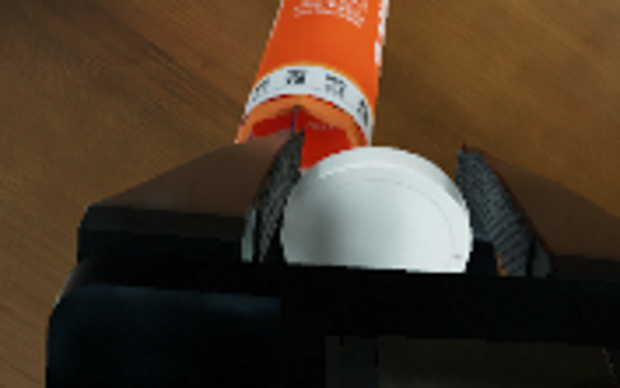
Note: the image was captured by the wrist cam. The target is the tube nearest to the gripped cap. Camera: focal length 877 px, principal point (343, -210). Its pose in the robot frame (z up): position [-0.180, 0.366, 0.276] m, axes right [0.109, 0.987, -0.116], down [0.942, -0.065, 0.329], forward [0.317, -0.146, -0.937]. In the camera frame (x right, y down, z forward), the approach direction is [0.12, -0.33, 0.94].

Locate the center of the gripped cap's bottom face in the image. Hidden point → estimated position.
(375, 222)
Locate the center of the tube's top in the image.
(299, 162)
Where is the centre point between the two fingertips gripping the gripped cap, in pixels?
(377, 158)
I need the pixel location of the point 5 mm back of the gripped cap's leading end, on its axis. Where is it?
(375, 243)
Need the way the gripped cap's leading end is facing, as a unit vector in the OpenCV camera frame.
[0.04, -0.29, 0.96]
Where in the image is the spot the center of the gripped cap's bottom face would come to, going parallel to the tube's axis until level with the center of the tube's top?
(382, 163)
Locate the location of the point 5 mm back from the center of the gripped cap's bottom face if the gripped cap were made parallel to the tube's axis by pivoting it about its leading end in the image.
(373, 244)
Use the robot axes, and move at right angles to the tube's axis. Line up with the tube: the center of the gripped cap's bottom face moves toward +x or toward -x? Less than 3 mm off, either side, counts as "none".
none
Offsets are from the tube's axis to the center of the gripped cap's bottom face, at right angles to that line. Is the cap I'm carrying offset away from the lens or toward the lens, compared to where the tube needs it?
It's offset toward the lens.
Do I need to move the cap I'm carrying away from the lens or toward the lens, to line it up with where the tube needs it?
I need to move it away from the lens.
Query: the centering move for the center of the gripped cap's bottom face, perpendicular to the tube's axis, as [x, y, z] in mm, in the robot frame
[-0.3, -16.9, 0.0]
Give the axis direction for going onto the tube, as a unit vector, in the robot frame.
[0.00, 0.00, -1.00]
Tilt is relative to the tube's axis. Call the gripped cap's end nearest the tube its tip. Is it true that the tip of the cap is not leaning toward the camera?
Yes
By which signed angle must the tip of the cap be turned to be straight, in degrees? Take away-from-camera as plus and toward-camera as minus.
-3°
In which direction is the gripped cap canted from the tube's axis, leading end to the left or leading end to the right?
left
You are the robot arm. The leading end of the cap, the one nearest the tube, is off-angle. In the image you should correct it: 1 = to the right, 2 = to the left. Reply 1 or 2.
1
